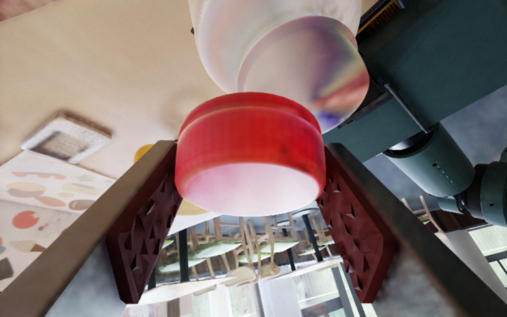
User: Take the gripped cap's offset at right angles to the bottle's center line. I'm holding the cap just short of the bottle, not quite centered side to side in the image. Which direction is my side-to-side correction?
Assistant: Rightward.
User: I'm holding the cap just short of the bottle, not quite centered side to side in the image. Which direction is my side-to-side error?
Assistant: Leftward.
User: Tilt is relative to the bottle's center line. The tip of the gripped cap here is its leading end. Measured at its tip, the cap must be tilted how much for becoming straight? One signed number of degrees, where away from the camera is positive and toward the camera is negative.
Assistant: -4°
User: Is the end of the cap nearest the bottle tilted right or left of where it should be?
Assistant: right
